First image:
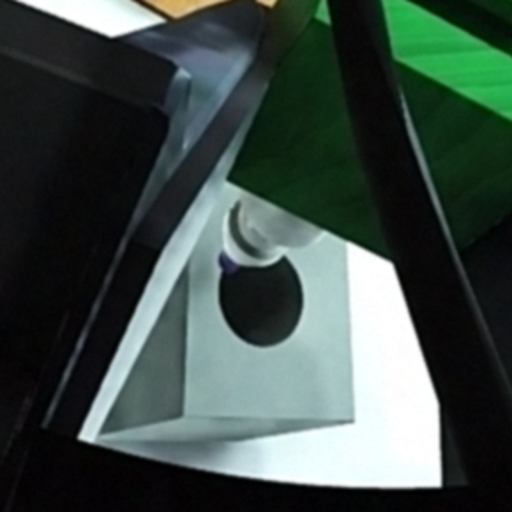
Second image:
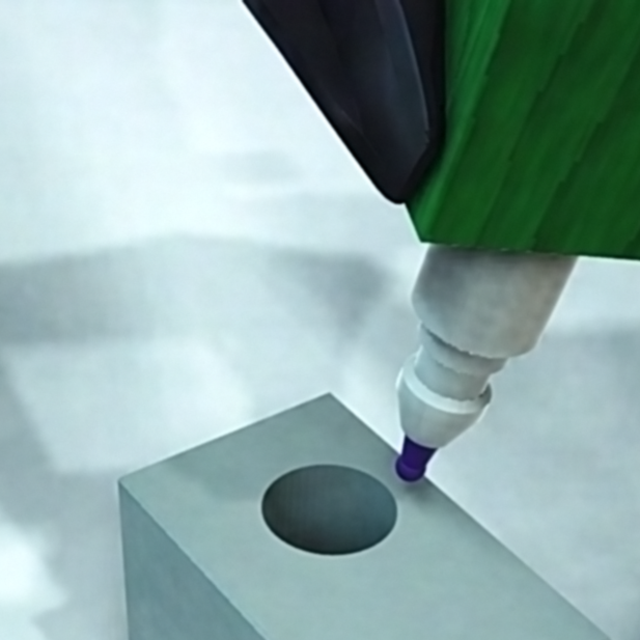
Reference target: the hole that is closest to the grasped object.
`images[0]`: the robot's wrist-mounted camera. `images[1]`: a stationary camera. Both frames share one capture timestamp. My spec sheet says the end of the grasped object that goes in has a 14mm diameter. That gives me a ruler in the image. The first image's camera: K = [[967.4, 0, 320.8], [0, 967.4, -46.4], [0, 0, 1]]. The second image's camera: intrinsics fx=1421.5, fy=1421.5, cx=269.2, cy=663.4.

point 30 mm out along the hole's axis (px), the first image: (374, 253)
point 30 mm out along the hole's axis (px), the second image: (347, 279)
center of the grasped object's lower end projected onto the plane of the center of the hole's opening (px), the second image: (403, 497)
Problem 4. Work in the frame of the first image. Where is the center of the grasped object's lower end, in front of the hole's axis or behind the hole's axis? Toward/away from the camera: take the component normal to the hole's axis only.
in front
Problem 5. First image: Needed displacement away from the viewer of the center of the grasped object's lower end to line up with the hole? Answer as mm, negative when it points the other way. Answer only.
6.4
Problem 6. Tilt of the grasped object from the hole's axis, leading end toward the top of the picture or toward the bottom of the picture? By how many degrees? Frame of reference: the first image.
down, 12 deg
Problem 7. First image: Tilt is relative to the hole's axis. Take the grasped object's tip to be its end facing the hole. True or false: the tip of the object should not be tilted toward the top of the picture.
False
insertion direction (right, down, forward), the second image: [-0.03, 0.67, 0.74]
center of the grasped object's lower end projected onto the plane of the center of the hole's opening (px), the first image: (216, 268)
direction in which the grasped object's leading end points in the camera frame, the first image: [-0.42, 0.60, 0.68]
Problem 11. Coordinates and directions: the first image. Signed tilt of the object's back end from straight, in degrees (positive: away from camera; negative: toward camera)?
-4°
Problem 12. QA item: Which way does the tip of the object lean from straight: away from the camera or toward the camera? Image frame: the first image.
The tip leans 4° away from the camera.
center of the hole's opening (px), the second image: (329, 508)
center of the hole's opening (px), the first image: (262, 294)
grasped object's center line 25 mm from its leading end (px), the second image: (481, 300)
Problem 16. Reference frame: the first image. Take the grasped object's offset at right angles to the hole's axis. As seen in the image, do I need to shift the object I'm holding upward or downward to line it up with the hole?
downward
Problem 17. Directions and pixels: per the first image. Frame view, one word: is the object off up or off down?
up
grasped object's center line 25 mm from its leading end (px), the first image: (290, 194)
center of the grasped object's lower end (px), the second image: (406, 477)
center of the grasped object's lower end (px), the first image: (225, 264)
